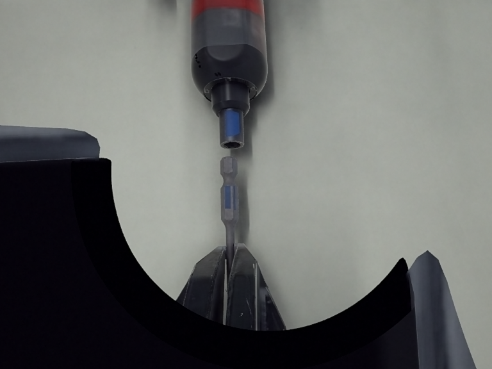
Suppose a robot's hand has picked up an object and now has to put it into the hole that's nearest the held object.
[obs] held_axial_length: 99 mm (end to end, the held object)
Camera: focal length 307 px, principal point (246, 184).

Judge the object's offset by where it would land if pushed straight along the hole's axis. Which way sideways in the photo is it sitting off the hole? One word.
left
